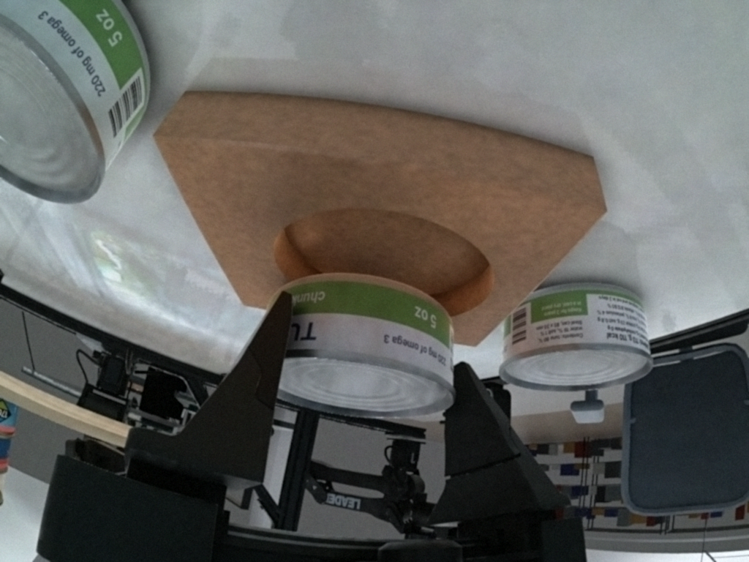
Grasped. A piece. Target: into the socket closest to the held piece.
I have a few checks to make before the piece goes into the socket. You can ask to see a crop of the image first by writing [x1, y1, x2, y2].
[230, 120, 590, 480]
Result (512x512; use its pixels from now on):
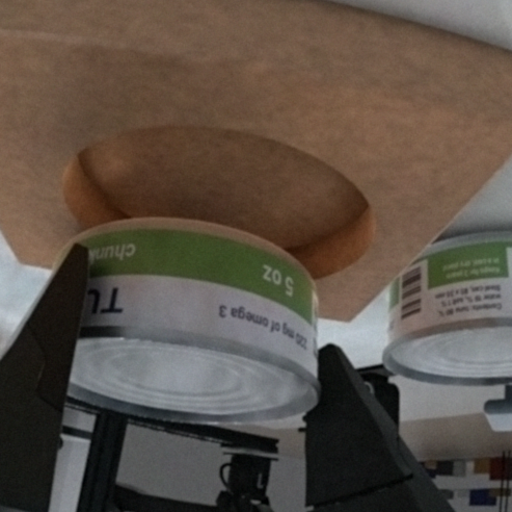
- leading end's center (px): (185, 285)
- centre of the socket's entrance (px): (215, 224)
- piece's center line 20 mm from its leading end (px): (177, 344)
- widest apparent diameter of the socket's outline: 317 px
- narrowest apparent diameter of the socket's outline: 154 px
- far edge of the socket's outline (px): (203, 280)
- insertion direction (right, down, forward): [0.16, -0.88, 0.45]
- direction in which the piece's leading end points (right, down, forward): [0.10, -0.84, 0.53]
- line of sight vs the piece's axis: 64°
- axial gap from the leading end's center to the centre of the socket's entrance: 7 mm
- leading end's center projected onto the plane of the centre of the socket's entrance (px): (189, 265)
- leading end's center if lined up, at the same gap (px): (211, 247)

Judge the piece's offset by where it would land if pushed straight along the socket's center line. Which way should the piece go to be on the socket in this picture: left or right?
right

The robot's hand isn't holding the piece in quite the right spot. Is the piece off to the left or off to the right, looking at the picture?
It's off to the left.

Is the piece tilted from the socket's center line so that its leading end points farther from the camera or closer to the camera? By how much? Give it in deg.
5° farther

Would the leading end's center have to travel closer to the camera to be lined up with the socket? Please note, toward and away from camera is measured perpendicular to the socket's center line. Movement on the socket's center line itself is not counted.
yes

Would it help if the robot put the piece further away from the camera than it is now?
No

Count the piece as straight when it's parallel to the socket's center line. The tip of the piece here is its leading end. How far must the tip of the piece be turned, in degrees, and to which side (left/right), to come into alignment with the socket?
3 degrees, right

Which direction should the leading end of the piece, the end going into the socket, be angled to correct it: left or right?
right
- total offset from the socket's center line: 32 mm
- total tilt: 6°
